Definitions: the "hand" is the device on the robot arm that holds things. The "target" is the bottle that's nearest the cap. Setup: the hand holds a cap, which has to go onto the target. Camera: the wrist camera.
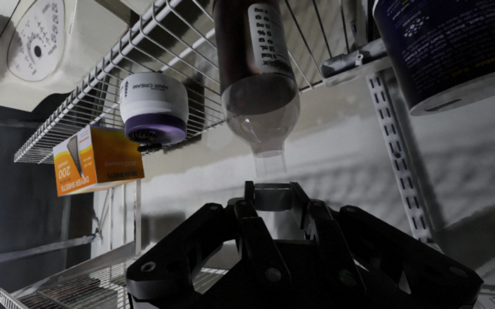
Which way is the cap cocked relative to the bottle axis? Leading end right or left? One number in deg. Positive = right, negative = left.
8
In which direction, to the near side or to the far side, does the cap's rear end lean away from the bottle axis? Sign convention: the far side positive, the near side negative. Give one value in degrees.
0
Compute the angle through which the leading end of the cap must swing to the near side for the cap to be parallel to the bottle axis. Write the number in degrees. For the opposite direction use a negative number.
0
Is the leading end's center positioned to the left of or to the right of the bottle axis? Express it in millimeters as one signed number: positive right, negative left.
-0.2
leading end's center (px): (272, 183)
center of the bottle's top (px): (271, 175)
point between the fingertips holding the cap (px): (270, 190)
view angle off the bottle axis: 85 degrees
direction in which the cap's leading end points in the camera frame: [0.01, -0.98, 0.19]
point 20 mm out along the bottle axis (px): (275, 200)
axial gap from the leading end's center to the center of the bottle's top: 6.7 mm
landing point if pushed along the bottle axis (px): (271, 175)
